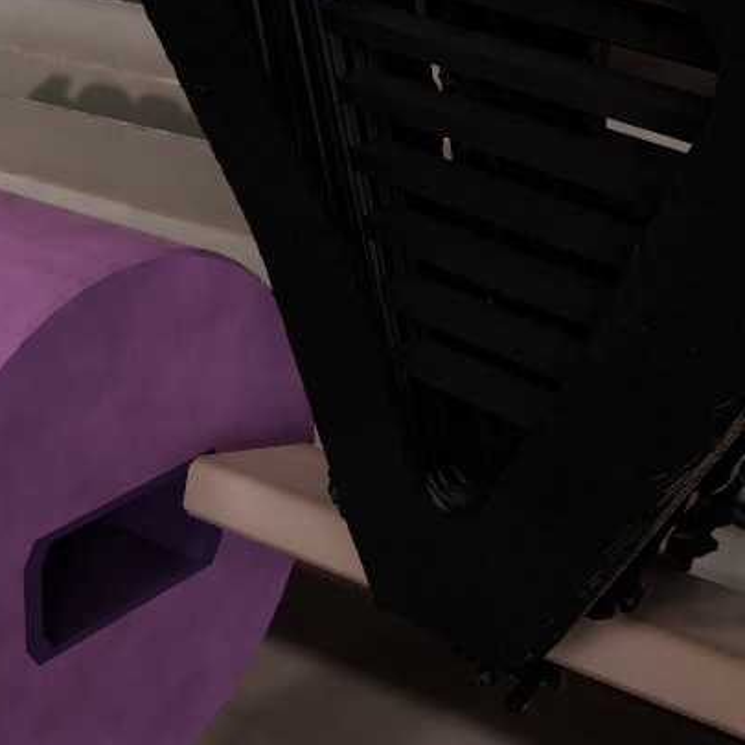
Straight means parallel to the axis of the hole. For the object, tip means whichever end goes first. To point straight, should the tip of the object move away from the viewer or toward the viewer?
toward
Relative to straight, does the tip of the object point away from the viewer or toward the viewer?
away
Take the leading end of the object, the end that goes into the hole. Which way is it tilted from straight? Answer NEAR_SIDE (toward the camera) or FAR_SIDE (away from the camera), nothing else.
FAR_SIDE
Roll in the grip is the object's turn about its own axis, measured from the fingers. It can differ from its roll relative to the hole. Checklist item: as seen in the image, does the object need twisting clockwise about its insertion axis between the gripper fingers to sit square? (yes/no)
No
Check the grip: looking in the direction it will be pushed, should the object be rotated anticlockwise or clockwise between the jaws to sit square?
It should be rotated anticlockwise between the jaws.
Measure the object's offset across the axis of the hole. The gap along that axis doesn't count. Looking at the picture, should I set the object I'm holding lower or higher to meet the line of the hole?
lower
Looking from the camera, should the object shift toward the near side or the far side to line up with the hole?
Near side
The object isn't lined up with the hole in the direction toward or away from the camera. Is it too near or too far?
Too far
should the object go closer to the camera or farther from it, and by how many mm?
closer to the camera, 2.0 mm
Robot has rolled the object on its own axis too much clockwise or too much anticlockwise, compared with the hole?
clockwise
